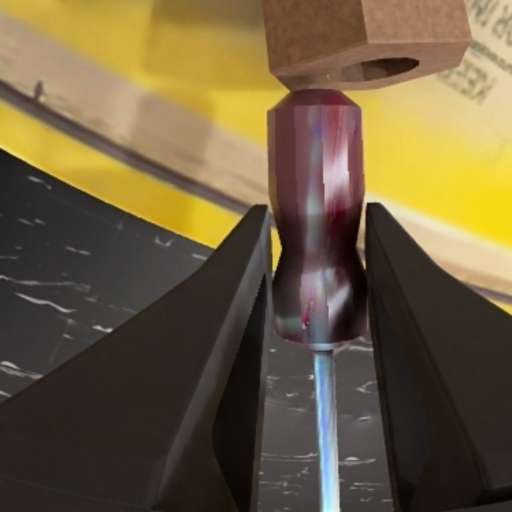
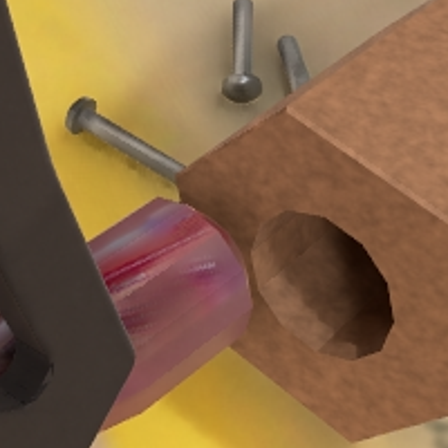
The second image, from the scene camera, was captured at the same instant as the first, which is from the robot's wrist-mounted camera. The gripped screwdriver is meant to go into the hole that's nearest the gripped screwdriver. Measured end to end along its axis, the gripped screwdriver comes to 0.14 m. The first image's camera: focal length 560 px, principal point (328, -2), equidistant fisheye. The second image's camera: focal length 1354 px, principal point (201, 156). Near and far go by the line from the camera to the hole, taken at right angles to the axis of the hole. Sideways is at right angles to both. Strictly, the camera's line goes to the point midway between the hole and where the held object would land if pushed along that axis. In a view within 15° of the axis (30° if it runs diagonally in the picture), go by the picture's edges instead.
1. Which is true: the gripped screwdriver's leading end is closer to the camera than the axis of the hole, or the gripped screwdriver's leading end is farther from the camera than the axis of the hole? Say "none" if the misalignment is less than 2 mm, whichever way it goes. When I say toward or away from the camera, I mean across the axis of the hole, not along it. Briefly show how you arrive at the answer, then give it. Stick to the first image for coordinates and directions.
The first image: leading end at (314, 92), hole at (373, 70)
The second image: leading end at (212, 254), hole at (320, 286)
Let g be the gap along the axis, d the offset away from the first image's camera, and s the offset to the right in the first image
s ≈ -13.7 mm
In the first image it looks 2.8 mm out along the axis: 0.98 g + 0.21 d + 0.01 s = 2.8
In the second image it looks -12.1 mm across the axis (down is positive): 0.7 d + 0.72 s = -12.1
Solving: g = 3.7 mm, d = -3.2 mm
So: Closer
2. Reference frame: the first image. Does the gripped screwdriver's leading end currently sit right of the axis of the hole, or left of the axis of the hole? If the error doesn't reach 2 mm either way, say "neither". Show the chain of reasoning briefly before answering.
Leading end at (314, 92), hole at (373, 70)
Gap along the axis ≈ 3.7 mm
Pushed straight in, it lands at (312, 76)
Its miss has a component of 61.4 px left
Scale that way ≈ 4.47 px/mm
Offset = 61.4 / 4.47 = 13.7 mm
So: Left
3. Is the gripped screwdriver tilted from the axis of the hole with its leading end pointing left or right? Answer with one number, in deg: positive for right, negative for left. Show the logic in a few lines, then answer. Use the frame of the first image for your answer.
Leading end at (314, 92)
50 mm back along its center line: (321, 318)
If it were straight, that would be at (345, 318)
The difference has a component of 24.0 px left
At about 4.71 px/mm, that's 24.0 / 4.71 = 5.1 mm
Its back end leans asin(5.1 / 50) = 6° that way, so its leading end points right
So: 6
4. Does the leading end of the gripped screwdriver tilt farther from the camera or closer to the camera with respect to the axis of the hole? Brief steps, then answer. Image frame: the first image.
Leading end at (314, 92)
50 mm back along its center line: (321, 318)
If it were straight, that would be at (345, 318)
The difference has a component of 1.9 px farther from the camera
At about 1.01 px/mm, that's 1.9 / 1.01 = 1.9 mm
Its back end leans asin(1.9 / 50) = 2° that way, so its leading end points closer to the camera
So: Closer
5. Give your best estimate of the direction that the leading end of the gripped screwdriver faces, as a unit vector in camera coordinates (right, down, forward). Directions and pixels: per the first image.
[-0.03, -0.95, 0.31]
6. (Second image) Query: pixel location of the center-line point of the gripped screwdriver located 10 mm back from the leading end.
(157, 293)
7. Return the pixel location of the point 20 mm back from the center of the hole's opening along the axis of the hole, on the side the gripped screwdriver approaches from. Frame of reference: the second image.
(221, 373)
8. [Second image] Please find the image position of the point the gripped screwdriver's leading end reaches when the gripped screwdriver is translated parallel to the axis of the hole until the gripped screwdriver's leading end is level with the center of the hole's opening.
(230, 240)
